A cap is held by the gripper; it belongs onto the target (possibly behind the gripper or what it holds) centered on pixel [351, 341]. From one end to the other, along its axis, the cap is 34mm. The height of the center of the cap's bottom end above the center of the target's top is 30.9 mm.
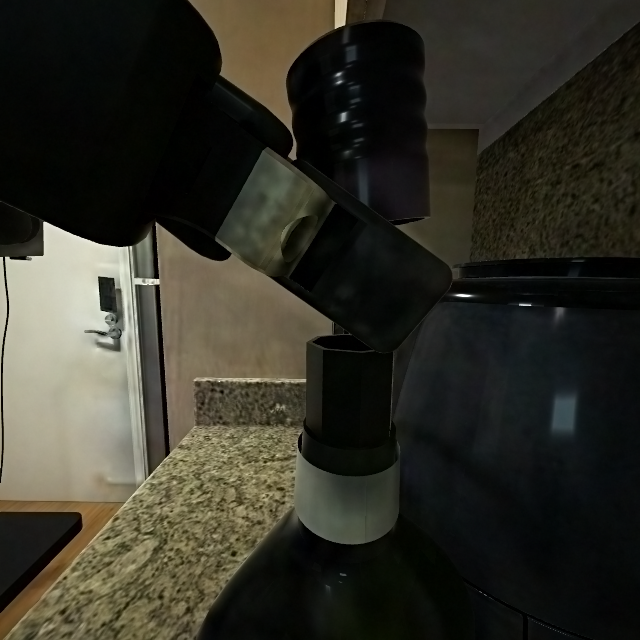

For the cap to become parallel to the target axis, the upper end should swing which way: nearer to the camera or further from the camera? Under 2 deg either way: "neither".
further

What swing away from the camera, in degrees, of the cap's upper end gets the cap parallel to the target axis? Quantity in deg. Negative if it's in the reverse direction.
8

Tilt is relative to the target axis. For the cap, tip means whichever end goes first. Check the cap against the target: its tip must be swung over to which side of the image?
Left

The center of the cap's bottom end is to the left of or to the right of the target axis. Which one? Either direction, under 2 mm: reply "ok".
right

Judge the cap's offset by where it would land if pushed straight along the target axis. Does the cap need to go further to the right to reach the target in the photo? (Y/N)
N
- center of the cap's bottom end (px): [366, 228]
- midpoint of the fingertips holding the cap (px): [403, 301]
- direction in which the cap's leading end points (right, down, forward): [0.14, 0.96, 0.24]
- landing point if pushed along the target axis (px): [362, 345]
